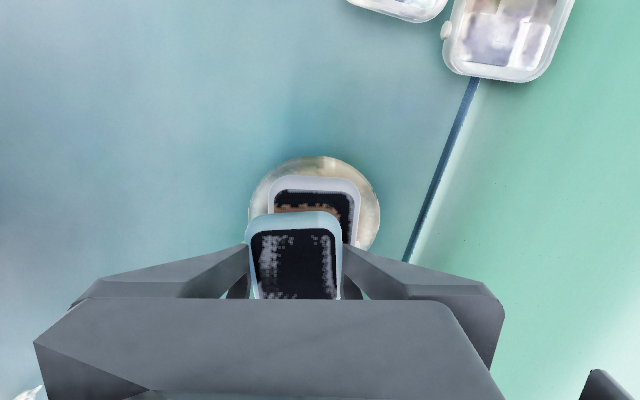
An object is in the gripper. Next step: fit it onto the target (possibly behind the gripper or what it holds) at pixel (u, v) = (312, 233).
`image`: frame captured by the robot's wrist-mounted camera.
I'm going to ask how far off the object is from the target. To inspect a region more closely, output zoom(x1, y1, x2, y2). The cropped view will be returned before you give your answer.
zoom(200, 160, 410, 370)
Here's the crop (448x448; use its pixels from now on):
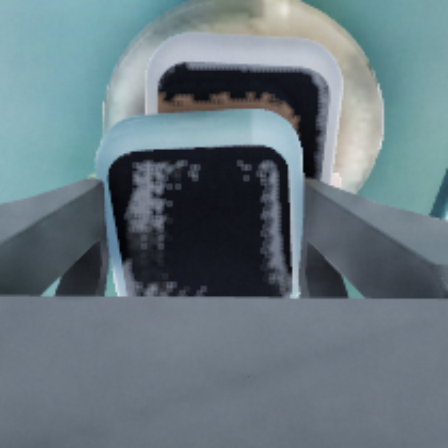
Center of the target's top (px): [240, 157]
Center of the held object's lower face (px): [206, 206]
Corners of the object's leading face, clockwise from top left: [94, 114], [298, 103], [302, 286], [125, 296]
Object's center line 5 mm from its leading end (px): [205, 222]
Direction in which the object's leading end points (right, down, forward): [-0.02, -0.46, 0.89]
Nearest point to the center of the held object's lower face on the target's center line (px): [240, 162]
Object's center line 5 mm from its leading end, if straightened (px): [204, 222]
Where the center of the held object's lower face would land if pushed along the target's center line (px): [206, 201]
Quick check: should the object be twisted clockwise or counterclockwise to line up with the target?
clockwise
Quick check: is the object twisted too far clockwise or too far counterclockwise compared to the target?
counterclockwise
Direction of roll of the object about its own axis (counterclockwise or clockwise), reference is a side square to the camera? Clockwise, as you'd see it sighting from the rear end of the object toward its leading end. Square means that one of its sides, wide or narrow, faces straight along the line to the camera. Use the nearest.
Counterclockwise
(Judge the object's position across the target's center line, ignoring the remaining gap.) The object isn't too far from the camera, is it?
Yes, it is.
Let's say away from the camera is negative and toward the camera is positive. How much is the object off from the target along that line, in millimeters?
-10 mm
